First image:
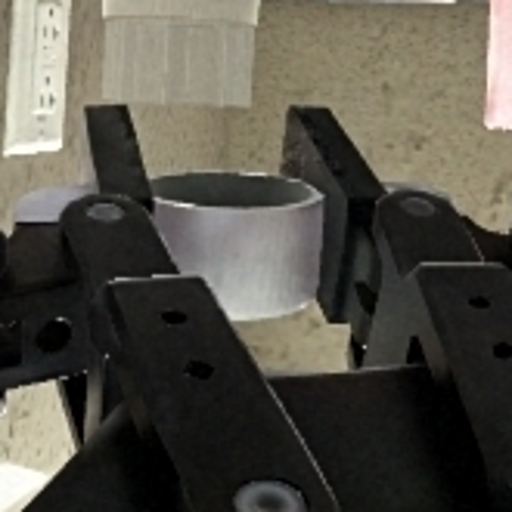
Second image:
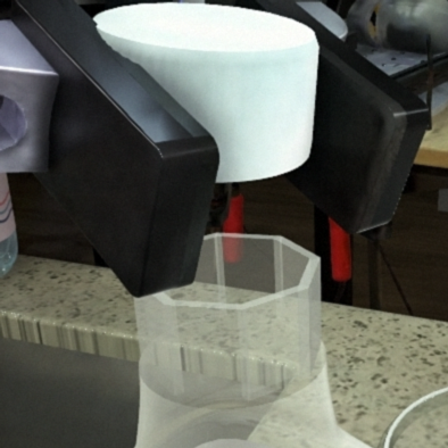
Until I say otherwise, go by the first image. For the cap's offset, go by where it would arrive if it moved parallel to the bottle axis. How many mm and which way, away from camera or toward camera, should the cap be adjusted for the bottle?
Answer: 12.4 mm away from the camera.

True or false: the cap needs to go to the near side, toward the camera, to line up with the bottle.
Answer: False

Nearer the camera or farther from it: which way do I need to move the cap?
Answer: Farther from it.

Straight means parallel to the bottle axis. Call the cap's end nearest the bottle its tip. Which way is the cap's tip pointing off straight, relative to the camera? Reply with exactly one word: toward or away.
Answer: toward

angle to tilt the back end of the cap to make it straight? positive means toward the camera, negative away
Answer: +5°

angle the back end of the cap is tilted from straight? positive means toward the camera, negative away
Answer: -5°

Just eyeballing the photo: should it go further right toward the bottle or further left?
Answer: It should go further left.

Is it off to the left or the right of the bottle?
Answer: right

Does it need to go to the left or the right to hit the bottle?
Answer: left
